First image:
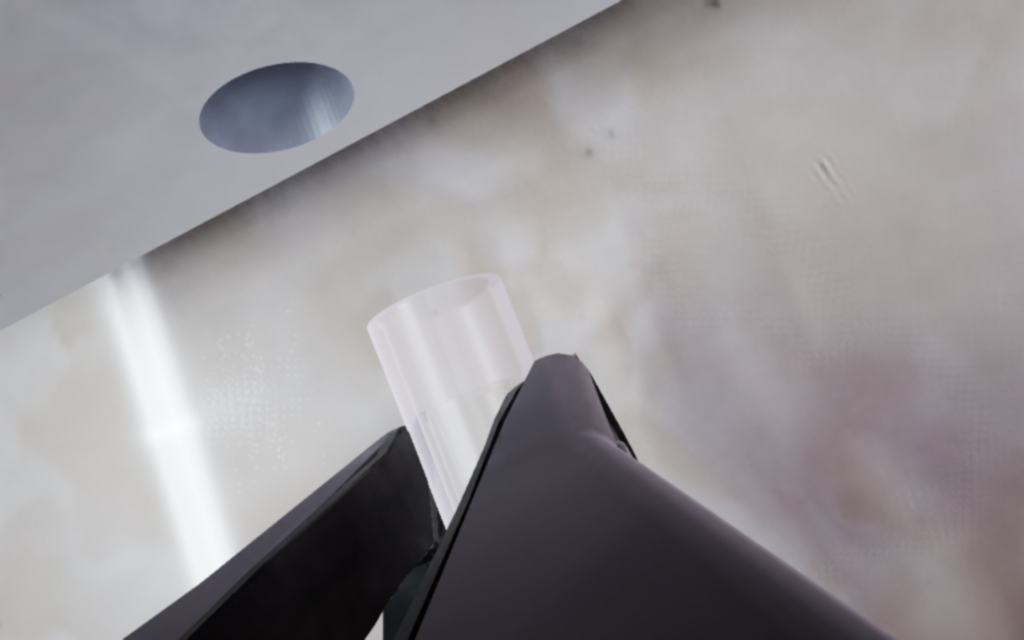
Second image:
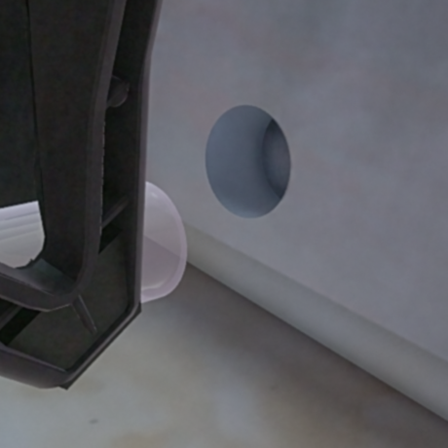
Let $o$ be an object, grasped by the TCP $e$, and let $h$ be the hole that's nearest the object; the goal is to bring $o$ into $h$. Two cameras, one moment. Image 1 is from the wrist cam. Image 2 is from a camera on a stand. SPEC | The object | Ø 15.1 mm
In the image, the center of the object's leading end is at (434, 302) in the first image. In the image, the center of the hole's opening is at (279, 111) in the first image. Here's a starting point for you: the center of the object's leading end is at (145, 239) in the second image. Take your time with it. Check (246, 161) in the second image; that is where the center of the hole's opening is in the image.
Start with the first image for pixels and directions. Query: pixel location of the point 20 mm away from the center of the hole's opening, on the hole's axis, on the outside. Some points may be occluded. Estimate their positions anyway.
(334, 275)
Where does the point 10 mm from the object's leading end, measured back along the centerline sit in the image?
(468, 390)
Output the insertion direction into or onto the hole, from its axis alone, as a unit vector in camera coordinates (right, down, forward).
[-0.35, -0.91, 0.23]
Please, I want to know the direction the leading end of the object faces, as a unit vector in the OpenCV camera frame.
[-0.37, -0.91, 0.16]
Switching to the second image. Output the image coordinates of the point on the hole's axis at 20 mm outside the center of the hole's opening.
(147, 172)
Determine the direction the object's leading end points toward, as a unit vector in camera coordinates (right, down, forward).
[0.66, -0.11, 0.74]
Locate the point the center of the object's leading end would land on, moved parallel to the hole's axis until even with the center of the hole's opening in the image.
(273, 217)
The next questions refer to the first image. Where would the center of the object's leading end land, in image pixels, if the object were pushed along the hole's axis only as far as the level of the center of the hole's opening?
(361, 101)
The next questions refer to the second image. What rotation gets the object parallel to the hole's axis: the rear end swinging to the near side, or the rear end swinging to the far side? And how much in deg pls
near side, 1.9 degrees
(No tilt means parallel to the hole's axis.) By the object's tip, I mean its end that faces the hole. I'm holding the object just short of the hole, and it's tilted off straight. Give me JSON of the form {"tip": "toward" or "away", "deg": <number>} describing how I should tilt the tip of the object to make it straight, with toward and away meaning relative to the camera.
{"tip": "away", "deg": 1.9}
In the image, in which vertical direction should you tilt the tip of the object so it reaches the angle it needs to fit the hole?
Down
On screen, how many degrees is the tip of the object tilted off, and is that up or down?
3.8°, up
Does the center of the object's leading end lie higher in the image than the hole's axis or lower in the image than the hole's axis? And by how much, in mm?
lower, 9 mm
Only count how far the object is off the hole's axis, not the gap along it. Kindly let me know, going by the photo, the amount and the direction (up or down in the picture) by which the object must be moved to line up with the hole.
Up, 9 mm
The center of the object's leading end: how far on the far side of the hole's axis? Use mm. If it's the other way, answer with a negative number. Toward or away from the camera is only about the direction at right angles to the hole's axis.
-4
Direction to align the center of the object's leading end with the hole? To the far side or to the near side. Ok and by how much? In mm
far side, 4 mm
